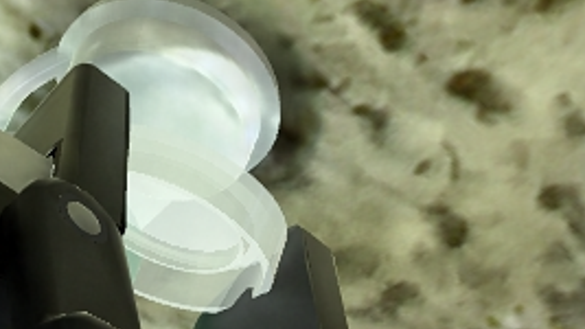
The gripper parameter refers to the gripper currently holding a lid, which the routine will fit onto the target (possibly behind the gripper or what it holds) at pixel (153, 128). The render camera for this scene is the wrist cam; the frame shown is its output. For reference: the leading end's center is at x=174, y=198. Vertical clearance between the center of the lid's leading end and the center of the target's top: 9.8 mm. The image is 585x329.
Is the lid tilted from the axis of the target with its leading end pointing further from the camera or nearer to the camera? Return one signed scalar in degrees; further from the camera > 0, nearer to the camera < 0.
-18

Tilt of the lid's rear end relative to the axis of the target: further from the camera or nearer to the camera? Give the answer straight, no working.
further

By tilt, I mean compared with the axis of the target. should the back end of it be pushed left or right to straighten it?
right

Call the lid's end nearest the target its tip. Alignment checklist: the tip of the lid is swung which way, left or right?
right

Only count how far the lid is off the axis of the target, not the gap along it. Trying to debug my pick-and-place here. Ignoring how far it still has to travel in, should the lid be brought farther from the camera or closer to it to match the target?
Closer

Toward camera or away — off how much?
1.4 mm away from the camera.

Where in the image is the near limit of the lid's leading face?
x=196, y=140

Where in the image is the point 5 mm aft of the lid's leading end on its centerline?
x=159, y=230

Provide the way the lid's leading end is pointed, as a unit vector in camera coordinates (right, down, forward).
[0.33, -0.80, 0.49]

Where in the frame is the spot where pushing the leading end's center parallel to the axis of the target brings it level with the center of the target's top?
x=191, y=152
